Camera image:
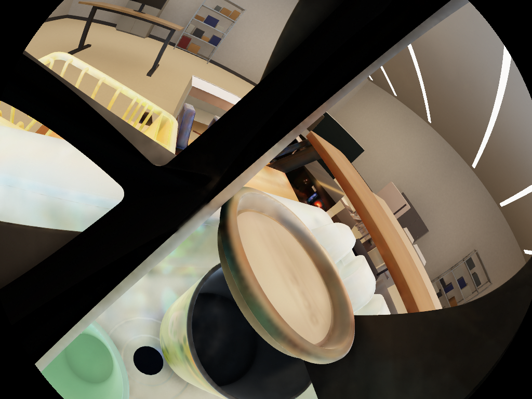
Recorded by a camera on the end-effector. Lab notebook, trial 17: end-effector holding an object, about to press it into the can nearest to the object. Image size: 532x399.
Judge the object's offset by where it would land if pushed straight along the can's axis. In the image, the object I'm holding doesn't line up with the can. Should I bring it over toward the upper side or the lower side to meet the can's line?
lower

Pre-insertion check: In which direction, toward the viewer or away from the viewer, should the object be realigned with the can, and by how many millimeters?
Toward the viewer, 3.7 mm

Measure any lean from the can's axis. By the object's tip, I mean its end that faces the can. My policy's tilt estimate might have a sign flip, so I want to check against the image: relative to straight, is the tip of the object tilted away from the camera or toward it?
The tip is tilted toward the camera.

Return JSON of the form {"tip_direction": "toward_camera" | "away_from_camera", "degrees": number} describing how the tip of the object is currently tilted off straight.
{"tip_direction": "toward_camera", "degrees": 14.1}

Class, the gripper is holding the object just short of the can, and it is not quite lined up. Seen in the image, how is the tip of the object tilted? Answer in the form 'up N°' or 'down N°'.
down 4.1°

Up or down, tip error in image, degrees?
Down 4.1°
